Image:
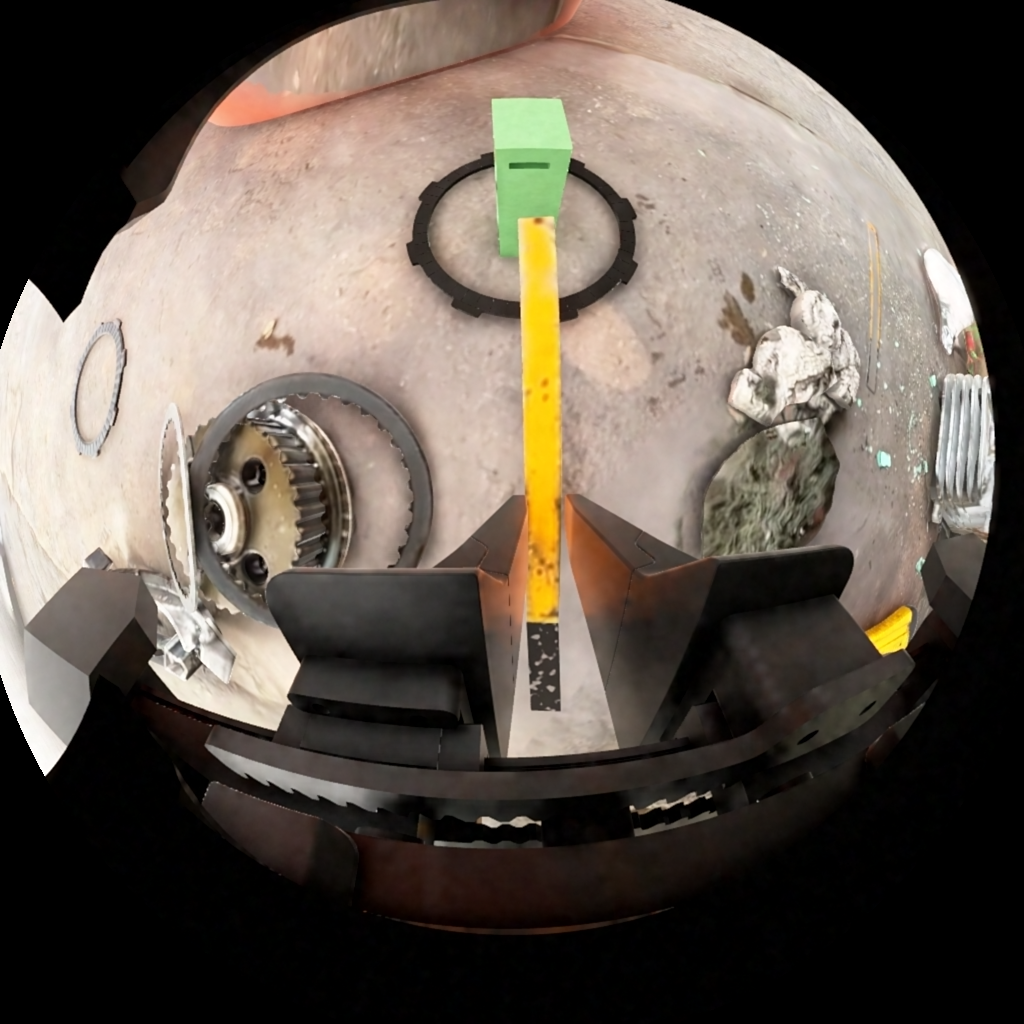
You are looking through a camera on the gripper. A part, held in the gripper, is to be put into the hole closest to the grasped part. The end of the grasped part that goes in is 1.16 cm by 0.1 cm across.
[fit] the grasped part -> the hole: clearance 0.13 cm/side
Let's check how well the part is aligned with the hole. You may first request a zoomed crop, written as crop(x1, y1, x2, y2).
crop(430, 130, 630, 330)
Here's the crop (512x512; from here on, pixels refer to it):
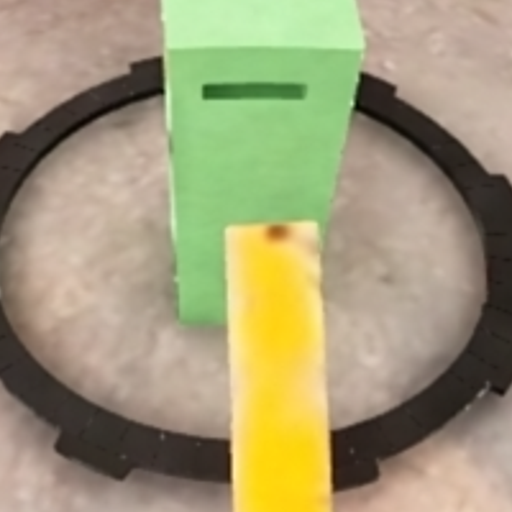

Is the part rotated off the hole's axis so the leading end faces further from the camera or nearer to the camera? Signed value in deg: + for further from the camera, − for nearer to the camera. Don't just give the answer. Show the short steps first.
If it were straight, the part would be seen about 53° from end-on
It's seen about 57° from end-on
Its tail end leans 57 - 53 = 4° further from the camera, so its leading end points nearer to the camera
Final answer: -4

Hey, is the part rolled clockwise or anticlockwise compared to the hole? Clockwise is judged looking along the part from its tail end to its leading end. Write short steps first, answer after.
Across its leading end, its midline runs from x=226, y=227 to x=316, y=222
Matched to the hole, that would run from x=226, y=224 to x=316, y=226
So it's rolled about 9° anticlockwise
Final answer: anticlockwise

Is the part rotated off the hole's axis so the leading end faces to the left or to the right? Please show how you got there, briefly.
Leading end at x=271, y=224
30 mm back along its center line: x=281, y=428
If it were straight, that would be at x=291, y=420
The difference has a component of 9.8 px to the left
At about 8.54 px/mm, that's 9.8 / 8.54 = 1.1 mm
Its tail end leans asin(1.1 / 30) = 2° that way, so its leading end points to the right
Final answer: right

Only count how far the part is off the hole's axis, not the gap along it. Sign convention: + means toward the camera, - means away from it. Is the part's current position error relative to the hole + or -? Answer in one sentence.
The error is -.

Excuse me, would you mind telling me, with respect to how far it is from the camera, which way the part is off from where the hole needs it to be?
Too far from the camera

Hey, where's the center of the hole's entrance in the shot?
x=254, y=91

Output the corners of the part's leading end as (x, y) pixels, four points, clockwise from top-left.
x=225, y=226, x=316, y=220, x=317, y=224, x=226, y=229

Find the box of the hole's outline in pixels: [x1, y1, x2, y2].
[201, 83, 308, 100]

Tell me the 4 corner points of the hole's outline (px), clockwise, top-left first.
x=201, y=83, x=308, y=83, x=306, y=99, x=201, y=100

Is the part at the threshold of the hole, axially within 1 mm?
no

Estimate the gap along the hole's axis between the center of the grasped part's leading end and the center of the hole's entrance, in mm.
24.2 mm

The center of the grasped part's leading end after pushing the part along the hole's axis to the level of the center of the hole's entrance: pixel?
x=257, y=102
